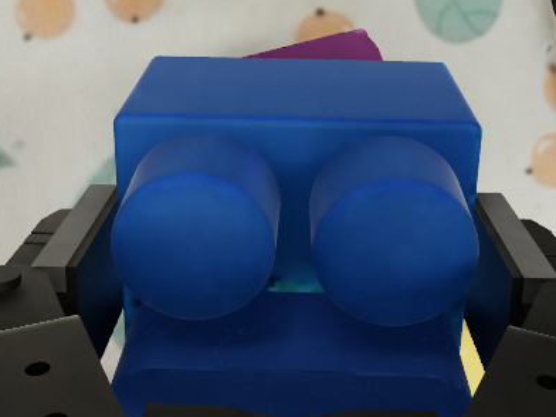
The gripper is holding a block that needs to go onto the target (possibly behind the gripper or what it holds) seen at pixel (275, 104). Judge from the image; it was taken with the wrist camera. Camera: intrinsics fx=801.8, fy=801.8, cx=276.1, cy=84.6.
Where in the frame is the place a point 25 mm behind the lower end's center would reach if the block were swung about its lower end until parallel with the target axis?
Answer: (302,202)

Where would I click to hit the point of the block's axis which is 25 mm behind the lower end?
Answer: (293,251)

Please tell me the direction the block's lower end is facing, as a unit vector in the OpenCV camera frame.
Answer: [0.03, -0.32, 0.95]

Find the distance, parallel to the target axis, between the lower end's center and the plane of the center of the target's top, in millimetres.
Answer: Unclear when looking along the axis: roughly 5 to 26 mm. A look from the side would help.

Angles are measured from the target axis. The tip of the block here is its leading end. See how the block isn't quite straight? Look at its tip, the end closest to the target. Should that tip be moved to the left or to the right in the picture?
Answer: Left

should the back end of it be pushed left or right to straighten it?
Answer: right

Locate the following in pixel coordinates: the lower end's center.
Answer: (295,193)

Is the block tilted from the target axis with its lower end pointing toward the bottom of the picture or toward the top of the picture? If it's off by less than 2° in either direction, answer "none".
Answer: up

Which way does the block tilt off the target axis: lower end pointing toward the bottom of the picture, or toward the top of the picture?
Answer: up

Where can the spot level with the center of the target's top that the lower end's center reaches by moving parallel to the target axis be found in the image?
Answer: (290,186)

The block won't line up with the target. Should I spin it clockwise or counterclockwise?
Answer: Spin it 15° counterclockwise.

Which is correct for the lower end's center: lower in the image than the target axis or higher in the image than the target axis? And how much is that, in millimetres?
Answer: 20.7 mm lower

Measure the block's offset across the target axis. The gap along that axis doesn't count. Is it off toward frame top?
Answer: No
